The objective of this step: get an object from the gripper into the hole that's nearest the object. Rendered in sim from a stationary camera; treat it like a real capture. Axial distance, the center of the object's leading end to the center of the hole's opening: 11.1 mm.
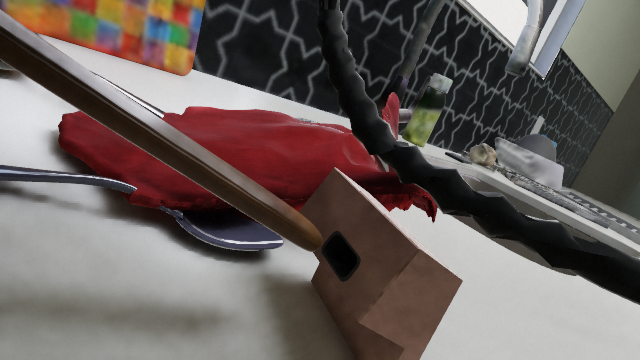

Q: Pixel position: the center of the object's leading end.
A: [317, 241]
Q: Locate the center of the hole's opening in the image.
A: [339, 254]
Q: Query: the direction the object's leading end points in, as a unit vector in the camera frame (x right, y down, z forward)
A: [0.66, 0.51, 0.55]
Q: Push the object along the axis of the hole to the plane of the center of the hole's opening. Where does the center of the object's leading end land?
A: [339, 255]
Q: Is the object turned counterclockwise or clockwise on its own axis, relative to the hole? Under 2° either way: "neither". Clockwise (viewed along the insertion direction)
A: Clockwise
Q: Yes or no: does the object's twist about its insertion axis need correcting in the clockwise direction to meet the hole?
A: No
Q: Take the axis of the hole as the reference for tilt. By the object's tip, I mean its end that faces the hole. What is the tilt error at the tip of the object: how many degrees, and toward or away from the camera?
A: 4.6° away from the camera
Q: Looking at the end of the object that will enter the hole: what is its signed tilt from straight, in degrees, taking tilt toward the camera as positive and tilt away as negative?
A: -4.6°
